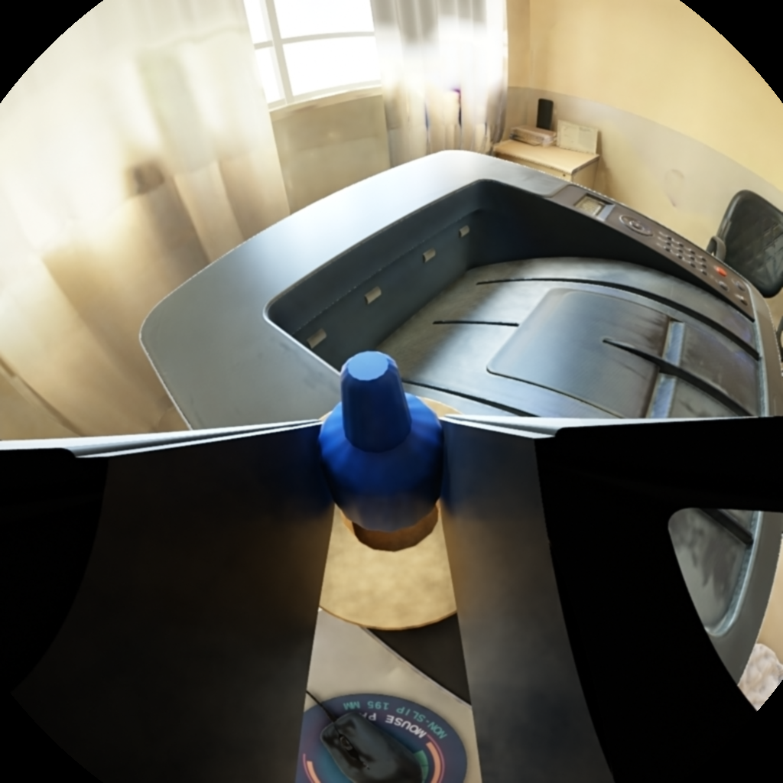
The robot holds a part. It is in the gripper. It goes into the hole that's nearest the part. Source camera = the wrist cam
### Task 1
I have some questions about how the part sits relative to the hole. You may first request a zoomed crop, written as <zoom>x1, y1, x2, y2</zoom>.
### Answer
<zoom>240, 360, 520, 640</zoom>
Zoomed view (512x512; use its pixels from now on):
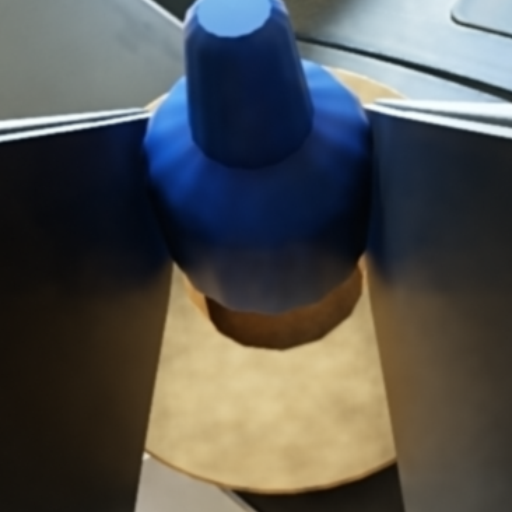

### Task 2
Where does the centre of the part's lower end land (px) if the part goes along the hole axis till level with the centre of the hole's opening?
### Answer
(282, 272)

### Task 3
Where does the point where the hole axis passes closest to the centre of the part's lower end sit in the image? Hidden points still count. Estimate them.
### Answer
(258, 195)

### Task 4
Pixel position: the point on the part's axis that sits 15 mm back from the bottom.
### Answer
(253, 130)

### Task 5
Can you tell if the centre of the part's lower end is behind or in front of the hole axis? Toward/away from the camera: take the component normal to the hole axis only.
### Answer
In front

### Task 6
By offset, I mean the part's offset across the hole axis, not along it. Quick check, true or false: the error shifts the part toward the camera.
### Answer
True

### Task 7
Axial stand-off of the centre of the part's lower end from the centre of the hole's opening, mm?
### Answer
21.9 mm

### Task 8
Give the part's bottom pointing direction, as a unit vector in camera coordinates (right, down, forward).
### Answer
[0.06, 0.65, 0.76]

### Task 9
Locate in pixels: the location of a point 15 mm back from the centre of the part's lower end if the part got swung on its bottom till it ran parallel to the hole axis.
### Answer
(251, 147)

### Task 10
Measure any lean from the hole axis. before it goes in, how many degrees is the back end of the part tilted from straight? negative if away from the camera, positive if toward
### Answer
-5°

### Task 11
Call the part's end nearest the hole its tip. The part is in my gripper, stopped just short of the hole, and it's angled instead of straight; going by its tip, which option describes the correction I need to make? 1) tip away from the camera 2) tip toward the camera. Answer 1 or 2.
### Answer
1

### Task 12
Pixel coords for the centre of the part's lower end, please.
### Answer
(267, 215)

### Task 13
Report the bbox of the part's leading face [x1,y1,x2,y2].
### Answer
[167, 130, 371, 313]

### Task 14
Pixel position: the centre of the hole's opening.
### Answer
(274, 256)

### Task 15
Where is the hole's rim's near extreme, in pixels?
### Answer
(299, 348)

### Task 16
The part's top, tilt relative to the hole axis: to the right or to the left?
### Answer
Right

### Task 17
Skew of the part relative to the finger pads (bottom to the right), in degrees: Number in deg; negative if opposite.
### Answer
0

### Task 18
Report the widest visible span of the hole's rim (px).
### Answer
190

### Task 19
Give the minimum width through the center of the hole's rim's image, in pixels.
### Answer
177
